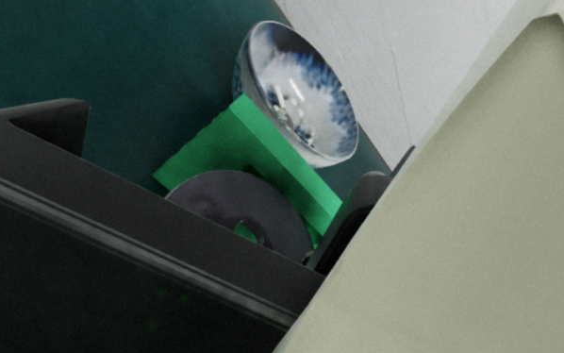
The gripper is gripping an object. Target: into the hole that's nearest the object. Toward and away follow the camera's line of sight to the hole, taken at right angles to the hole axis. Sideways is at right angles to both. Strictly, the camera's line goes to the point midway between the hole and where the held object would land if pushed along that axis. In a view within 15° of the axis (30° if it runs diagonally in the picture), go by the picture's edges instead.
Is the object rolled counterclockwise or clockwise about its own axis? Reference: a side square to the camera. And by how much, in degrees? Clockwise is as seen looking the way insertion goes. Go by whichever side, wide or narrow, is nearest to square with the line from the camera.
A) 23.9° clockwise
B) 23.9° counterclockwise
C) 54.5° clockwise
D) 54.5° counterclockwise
A

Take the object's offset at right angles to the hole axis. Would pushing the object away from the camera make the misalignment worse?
No

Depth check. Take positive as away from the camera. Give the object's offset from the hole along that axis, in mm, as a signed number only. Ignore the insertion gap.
-8.3

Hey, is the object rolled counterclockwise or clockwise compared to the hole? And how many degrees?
1.2° clockwise

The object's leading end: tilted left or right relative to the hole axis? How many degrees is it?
1.1° right

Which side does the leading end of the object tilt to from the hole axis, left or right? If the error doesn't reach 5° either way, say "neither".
neither

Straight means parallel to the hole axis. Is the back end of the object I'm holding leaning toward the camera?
No.

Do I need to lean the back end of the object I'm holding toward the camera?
Yes.
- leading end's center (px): [283, 199]
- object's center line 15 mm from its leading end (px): [272, 217]
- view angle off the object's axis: 47.4°
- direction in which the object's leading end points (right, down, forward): [0.23, -0.68, 0.70]
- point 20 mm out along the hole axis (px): [272, 231]
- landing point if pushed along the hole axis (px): [284, 195]
